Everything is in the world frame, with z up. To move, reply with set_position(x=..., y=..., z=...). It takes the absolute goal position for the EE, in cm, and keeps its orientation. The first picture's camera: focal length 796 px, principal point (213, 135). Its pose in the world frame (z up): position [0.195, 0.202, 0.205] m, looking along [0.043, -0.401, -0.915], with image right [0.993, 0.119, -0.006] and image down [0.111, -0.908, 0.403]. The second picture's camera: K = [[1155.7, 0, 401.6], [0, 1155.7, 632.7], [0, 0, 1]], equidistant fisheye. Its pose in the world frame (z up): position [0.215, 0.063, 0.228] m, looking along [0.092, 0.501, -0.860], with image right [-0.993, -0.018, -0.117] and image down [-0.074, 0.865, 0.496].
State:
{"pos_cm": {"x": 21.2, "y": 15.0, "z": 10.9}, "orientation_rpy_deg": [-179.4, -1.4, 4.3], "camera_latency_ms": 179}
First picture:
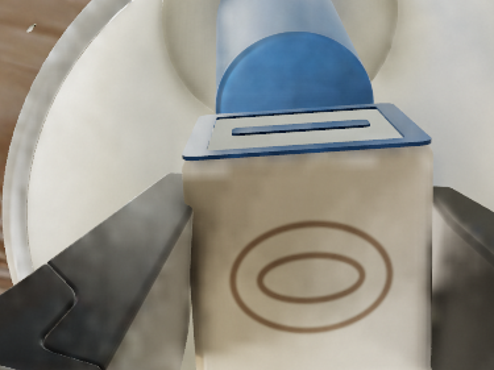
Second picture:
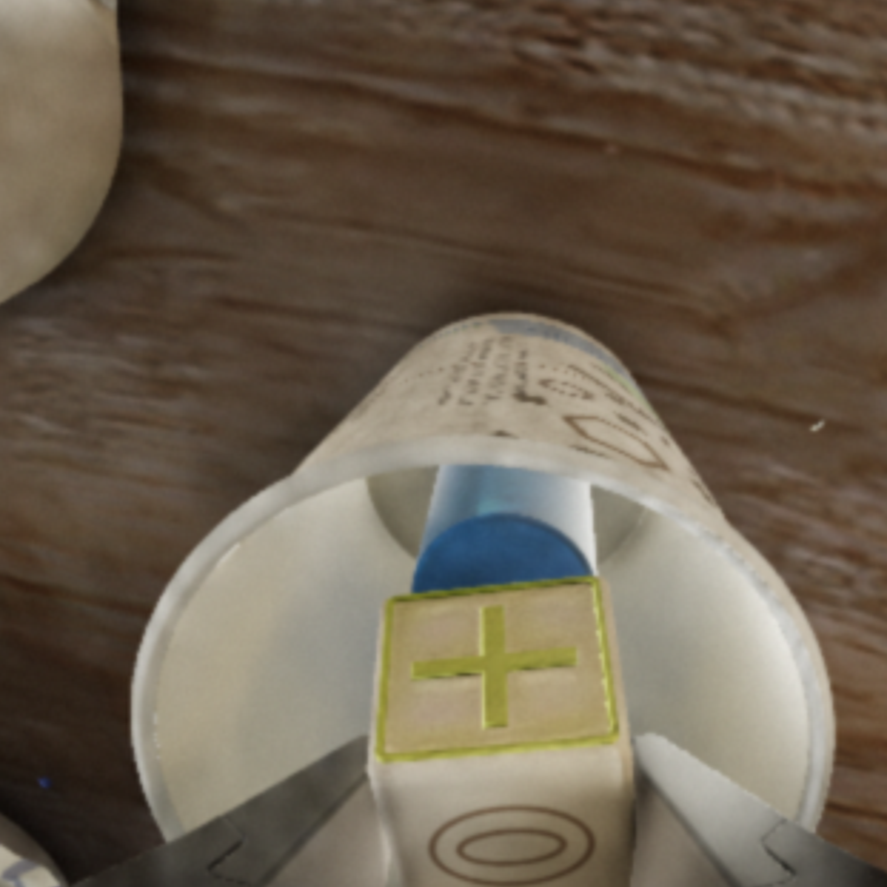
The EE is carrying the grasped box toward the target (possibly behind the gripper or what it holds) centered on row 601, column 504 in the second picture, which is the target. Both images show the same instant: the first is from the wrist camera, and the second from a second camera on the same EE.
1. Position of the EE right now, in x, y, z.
{"x": 21.2, "y": 15.0, "z": 10.9}

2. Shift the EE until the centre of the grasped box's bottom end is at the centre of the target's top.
set_position(x=21.3, y=15.5, z=8.1)

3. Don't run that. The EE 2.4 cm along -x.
set_position(x=18.8, y=15.0, z=10.9)
